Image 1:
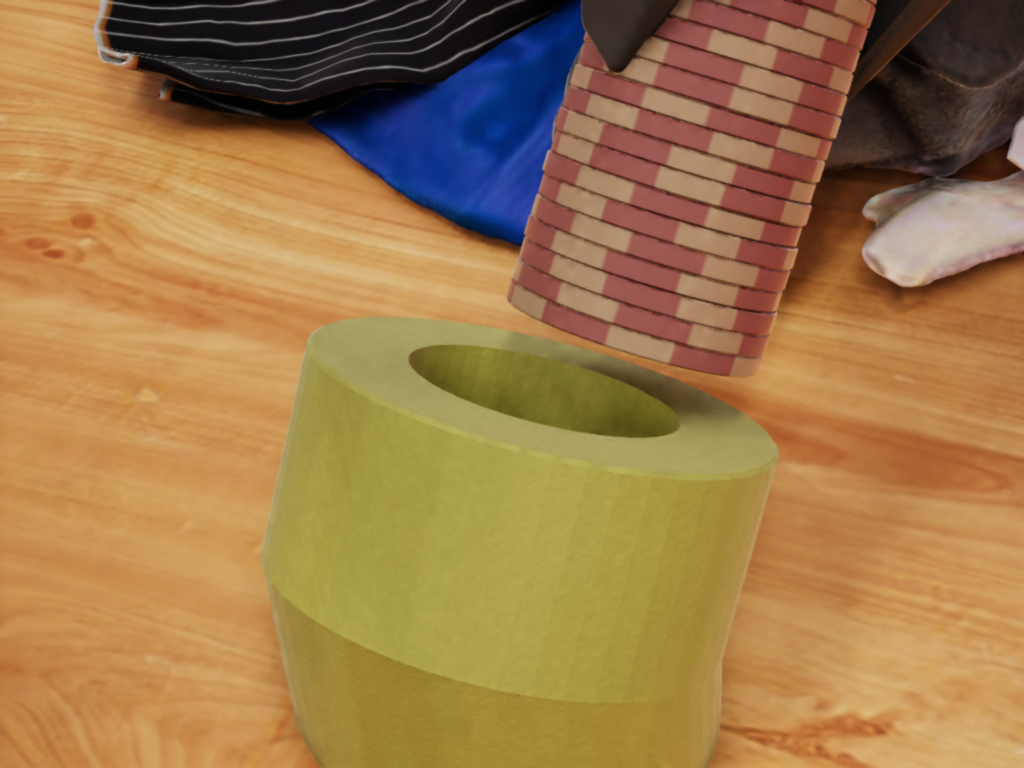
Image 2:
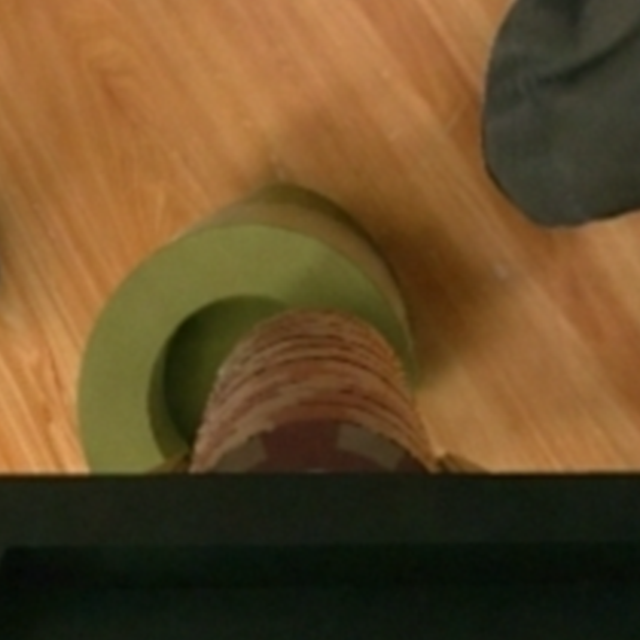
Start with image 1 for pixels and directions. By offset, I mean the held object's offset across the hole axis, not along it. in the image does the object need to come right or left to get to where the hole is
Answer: left
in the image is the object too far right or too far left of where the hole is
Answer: too far right
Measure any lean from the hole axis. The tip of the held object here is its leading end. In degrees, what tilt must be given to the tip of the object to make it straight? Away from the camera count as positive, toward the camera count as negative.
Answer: +3.6°
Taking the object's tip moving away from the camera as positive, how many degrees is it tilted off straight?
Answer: -3.6°
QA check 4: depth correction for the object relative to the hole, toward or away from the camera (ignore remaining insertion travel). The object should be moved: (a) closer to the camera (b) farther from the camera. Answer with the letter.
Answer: a
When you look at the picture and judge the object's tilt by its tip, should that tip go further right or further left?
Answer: The tip should go further right.
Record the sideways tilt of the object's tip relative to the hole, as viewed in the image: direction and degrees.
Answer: Left, 2.8°
